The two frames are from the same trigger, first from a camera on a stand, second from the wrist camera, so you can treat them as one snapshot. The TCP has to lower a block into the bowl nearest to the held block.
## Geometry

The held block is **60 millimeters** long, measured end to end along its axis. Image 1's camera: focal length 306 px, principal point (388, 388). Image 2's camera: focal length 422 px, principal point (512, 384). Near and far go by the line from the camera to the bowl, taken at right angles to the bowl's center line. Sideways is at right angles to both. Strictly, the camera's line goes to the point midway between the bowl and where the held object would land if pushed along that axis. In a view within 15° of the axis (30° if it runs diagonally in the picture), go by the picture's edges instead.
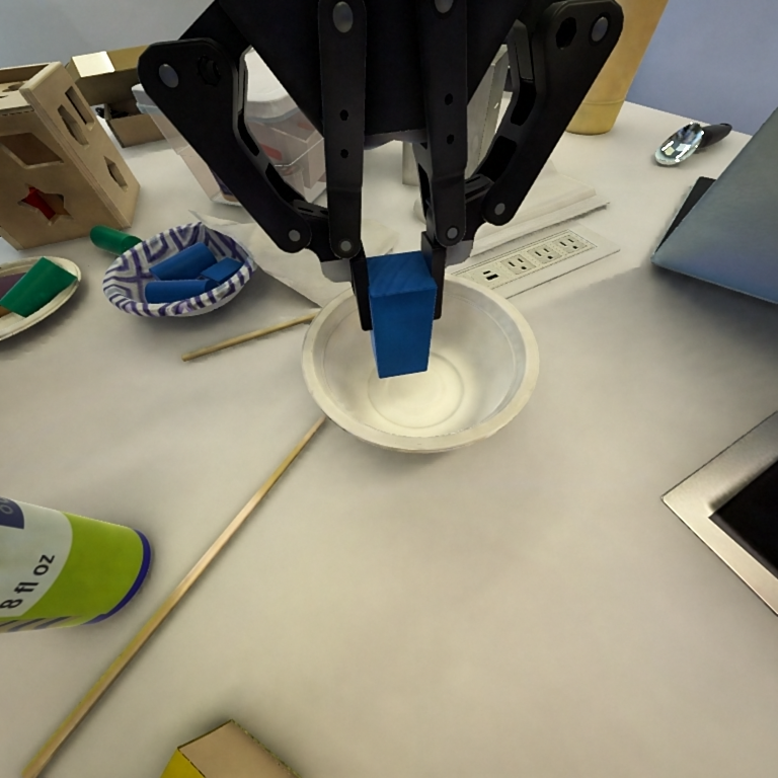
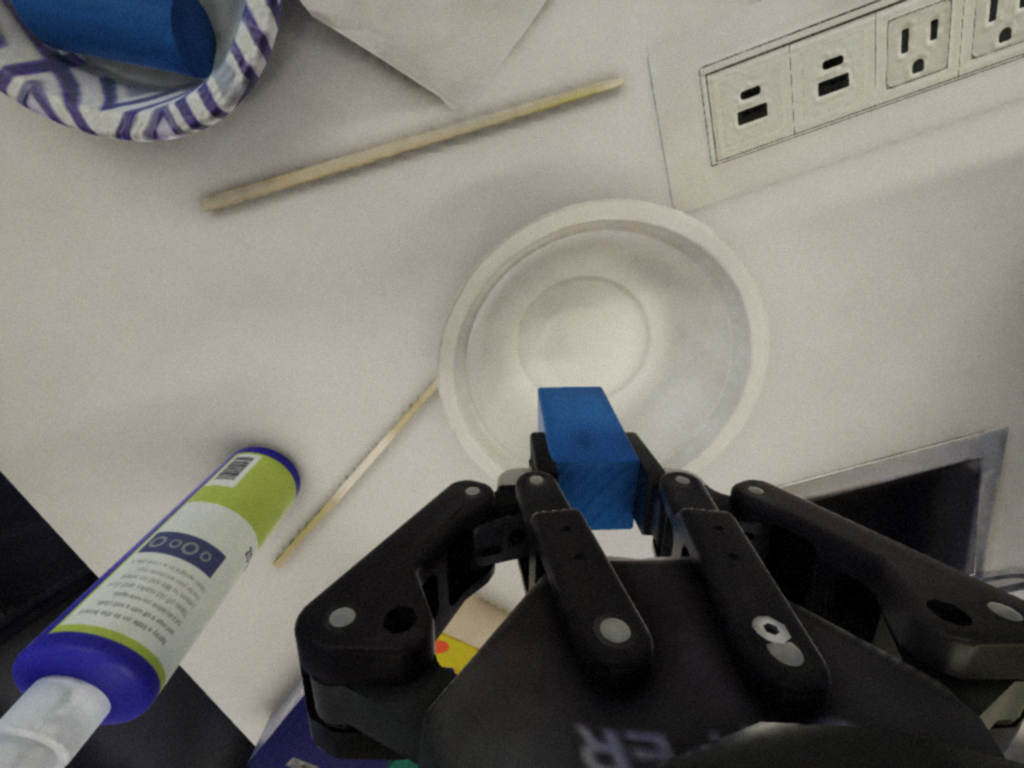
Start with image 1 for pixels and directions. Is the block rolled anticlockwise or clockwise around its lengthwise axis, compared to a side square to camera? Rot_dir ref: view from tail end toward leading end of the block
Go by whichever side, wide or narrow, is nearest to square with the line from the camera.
Anticlockwise

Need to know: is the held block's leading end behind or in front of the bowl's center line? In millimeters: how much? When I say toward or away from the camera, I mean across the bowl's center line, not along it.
In front, 19.4 mm

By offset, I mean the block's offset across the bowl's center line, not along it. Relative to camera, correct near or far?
Far

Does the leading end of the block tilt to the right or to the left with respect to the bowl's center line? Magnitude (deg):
0°

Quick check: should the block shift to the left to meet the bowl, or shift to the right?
It should shift to the right.

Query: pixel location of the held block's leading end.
(398, 356)

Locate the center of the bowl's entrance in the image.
(417, 341)

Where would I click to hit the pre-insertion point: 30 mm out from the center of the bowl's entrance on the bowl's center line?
(419, 306)

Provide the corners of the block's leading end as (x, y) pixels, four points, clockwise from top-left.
(371, 343), (416, 336), (427, 371), (378, 379)

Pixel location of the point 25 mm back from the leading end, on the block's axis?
(398, 327)

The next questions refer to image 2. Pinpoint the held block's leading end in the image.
(568, 414)

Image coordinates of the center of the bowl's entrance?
(602, 377)

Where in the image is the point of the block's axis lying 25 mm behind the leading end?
(577, 442)

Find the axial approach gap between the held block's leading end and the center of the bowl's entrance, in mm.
7.0 mm

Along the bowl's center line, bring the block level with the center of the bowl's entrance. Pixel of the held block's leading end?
(566, 408)

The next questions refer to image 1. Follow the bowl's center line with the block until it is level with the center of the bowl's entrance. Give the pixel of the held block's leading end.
(398, 363)
